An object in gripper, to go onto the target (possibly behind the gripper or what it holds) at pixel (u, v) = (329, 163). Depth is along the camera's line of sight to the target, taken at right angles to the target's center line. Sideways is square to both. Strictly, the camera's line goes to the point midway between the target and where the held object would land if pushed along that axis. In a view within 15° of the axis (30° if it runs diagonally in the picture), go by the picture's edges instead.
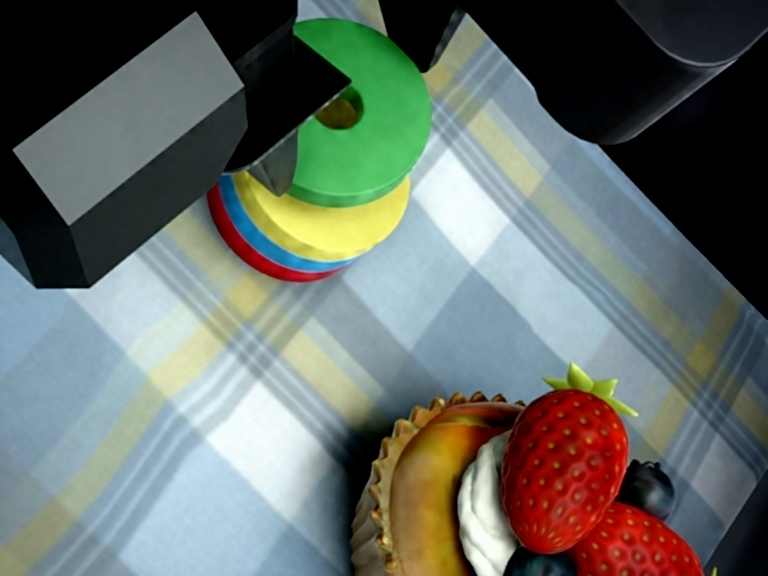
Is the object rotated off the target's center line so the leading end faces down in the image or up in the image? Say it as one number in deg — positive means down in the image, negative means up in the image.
10
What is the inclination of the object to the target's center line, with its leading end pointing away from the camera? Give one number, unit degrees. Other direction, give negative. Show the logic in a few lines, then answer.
Leading end at (330, 119)
10 mm back along its center line: (338, 100)
If it were straight, that would be at (349, 101)
The difference has a component of 6.9 px toward the camera
At about 3.59 px/mm, that's 6.9 / 3.59 = 1.9 mm
Its tail end leans asin(1.9 / 10) = 11° that way, so its leading end points away from the camera
Answer: 11
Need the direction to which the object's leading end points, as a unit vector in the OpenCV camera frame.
[-0.21, 0.31, 0.93]
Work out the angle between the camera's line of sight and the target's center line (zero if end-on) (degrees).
35 degrees
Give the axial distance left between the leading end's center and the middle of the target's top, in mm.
11.5 mm
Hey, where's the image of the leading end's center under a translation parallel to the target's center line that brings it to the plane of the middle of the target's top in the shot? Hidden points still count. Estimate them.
(309, 139)
